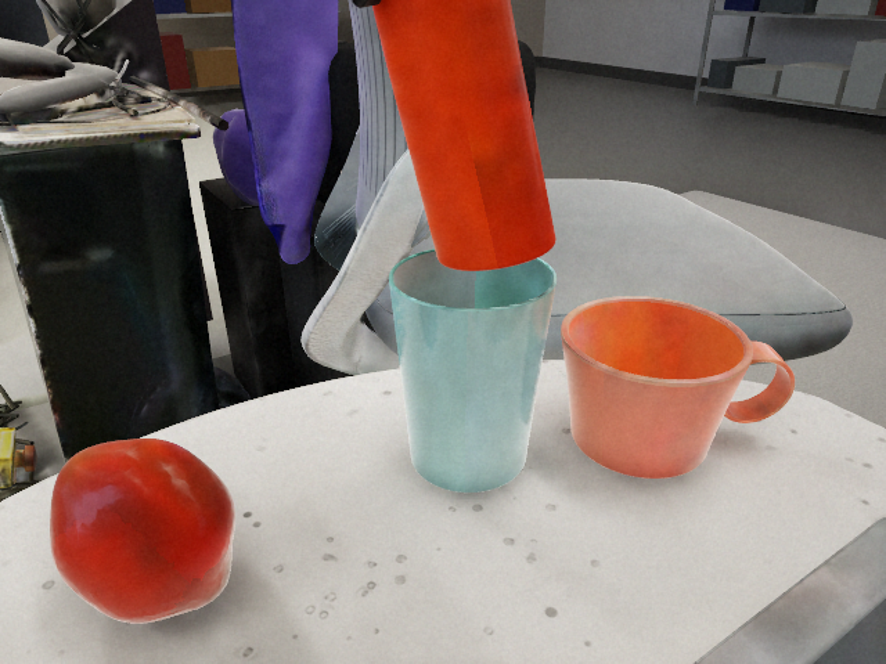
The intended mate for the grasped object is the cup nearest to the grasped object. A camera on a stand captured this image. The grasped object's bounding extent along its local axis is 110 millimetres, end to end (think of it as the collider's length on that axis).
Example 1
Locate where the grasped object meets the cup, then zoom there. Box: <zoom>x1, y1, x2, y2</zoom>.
<zoom>280, 0, 810, 530</zoom>
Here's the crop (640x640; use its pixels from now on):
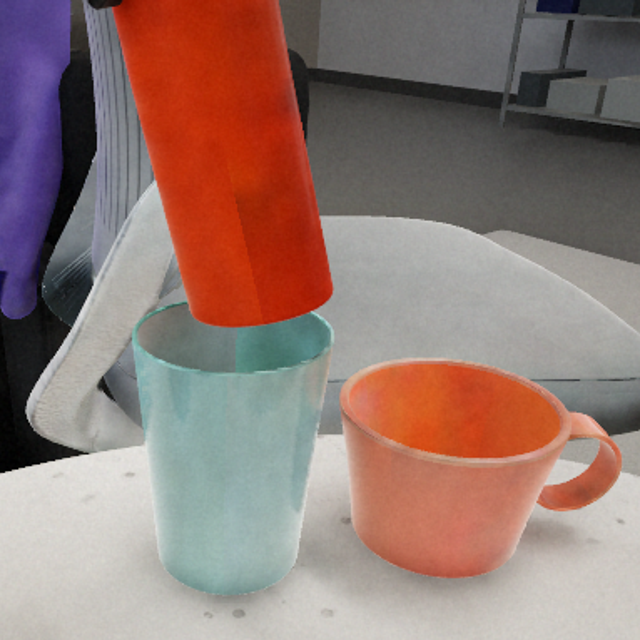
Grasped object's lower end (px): [261, 303]
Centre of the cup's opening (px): [233, 331]
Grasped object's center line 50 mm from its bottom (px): [227, 79]
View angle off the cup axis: 67.0 degrees
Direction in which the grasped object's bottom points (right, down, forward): [0.18, 0.90, 0.39]
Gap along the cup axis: 6.2 mm
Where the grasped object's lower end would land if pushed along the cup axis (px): [261, 328]
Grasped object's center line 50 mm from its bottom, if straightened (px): [269, 76]
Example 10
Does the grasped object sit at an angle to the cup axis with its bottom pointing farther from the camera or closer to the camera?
Closer
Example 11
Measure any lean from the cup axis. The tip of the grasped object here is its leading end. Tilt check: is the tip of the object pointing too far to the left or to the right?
right
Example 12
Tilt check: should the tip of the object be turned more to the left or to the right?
left
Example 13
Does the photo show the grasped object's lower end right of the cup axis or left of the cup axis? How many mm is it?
Right, 6.6 mm
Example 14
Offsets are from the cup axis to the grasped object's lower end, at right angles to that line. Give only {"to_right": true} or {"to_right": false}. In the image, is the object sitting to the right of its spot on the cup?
{"to_right": true}
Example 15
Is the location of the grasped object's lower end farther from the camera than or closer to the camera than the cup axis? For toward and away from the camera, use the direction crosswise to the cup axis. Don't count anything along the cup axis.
Farther
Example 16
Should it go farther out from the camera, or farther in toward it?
Farther in toward the camera, 2.4 mm.
